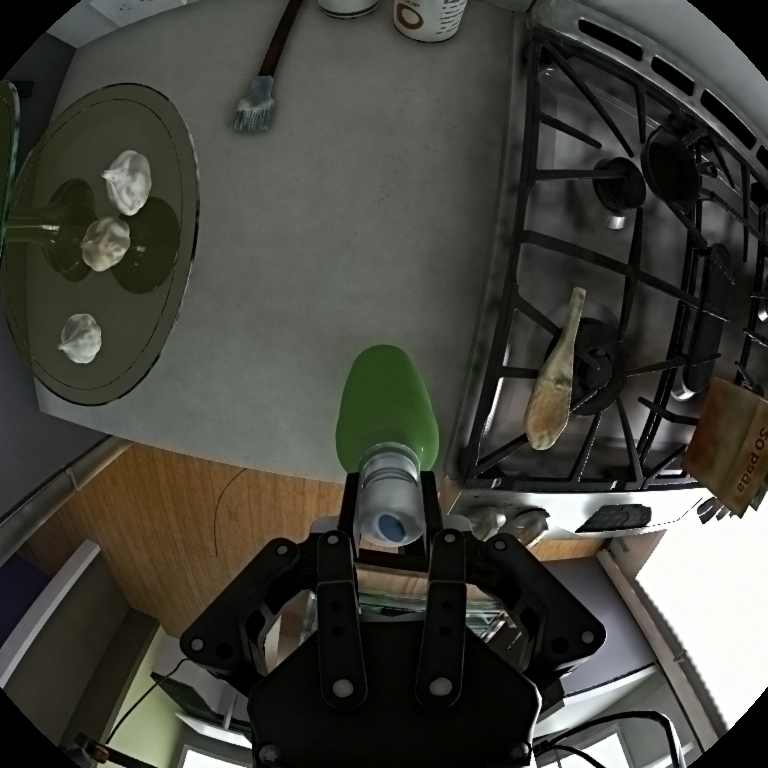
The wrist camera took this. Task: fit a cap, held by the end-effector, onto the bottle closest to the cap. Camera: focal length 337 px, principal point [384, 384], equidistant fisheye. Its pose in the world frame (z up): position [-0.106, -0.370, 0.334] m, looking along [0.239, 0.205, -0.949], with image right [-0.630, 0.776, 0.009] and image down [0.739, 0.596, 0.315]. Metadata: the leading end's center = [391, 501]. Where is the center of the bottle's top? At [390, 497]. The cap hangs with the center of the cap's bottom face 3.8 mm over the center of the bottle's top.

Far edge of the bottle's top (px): [391, 517]
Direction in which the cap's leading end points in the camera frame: [0.01, -0.45, 0.89]
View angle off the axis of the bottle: 38°
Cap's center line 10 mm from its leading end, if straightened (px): [392, 514]
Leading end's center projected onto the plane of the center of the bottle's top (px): [391, 496]
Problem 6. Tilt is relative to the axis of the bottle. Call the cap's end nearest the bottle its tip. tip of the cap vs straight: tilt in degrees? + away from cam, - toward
-8°
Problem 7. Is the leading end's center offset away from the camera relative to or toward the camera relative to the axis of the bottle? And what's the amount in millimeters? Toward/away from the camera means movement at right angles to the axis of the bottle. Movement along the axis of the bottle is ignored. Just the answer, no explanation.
Toward, 0.7 mm
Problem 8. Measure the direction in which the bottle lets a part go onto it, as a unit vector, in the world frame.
[0.00, 0.00, -1.00]
